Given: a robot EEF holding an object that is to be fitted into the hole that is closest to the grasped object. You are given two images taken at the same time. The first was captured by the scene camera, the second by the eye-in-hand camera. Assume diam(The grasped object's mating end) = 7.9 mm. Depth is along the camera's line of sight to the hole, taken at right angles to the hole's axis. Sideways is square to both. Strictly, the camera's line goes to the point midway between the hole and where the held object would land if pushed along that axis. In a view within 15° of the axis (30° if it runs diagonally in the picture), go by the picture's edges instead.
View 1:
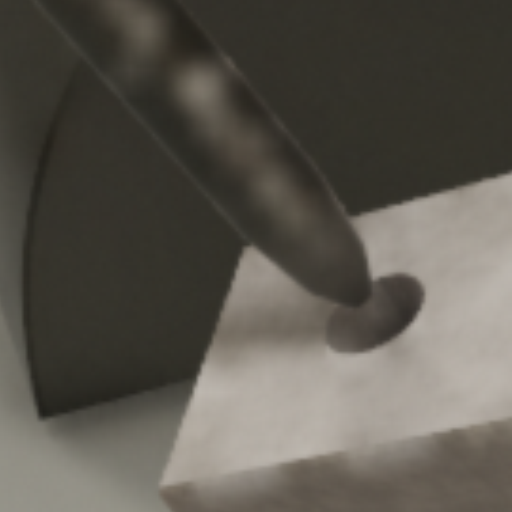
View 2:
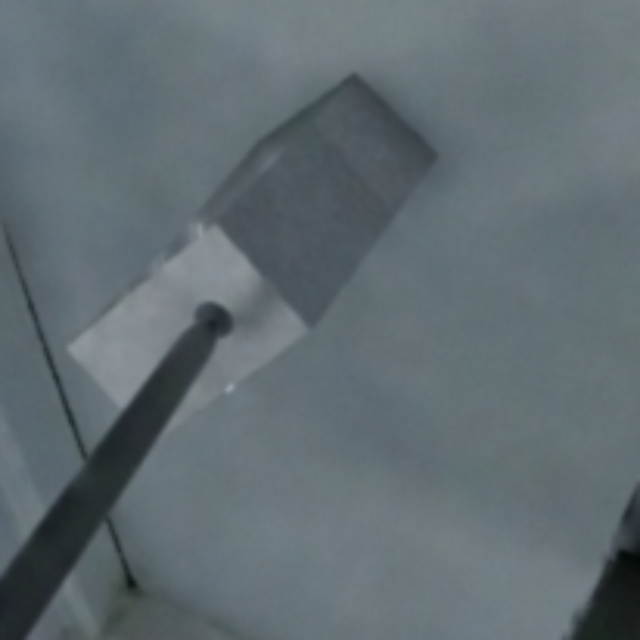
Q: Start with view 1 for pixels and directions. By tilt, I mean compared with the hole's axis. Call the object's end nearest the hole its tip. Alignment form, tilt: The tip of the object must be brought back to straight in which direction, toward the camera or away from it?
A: The tip must be brought back 6.1° away from the camera.

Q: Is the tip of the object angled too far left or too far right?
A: Too far right

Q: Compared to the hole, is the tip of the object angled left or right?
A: Right.
